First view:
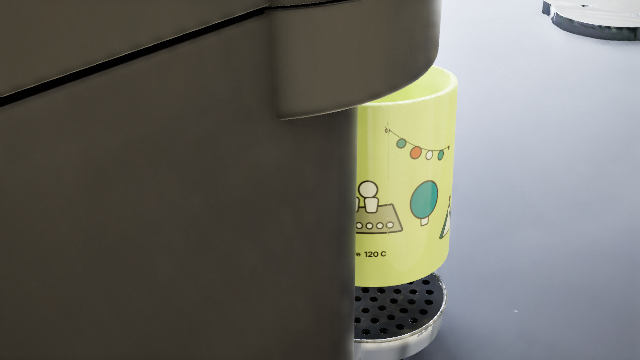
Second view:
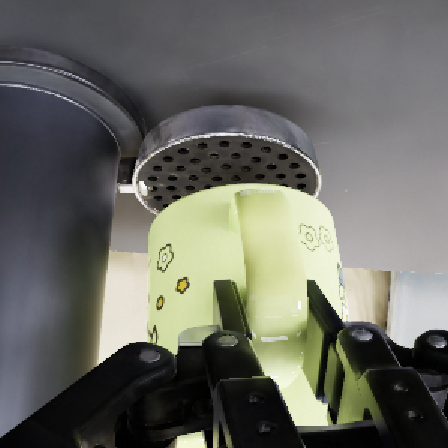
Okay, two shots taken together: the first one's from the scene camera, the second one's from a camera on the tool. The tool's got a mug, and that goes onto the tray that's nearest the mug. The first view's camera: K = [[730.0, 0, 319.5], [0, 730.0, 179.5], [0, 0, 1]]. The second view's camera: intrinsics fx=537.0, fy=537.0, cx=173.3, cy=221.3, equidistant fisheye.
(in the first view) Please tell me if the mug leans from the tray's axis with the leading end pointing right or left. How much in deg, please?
2 deg right
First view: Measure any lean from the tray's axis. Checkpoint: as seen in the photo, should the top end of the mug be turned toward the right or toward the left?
right
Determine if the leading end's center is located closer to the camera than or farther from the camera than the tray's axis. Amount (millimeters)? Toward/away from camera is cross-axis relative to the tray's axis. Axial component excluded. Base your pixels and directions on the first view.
9 mm farther
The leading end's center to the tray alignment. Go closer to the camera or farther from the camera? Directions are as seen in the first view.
closer
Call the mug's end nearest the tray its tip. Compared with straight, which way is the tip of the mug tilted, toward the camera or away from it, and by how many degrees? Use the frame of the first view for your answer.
Toward the camera, 5°
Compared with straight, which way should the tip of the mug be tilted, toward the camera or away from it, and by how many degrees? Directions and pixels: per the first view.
Away from the camera, 5°
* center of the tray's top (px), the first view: [362, 292]
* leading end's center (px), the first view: [371, 247]
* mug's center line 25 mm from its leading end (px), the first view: [371, 206]
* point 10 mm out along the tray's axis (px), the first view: [362, 277]
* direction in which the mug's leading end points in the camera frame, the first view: [0.03, 0.92, 0.40]
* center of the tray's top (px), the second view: [219, 189]
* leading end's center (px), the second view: [241, 234]
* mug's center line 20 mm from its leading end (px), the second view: [244, 274]
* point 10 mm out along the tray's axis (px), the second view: [218, 208]
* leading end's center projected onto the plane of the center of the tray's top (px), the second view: [241, 188]
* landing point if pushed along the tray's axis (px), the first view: [370, 282]
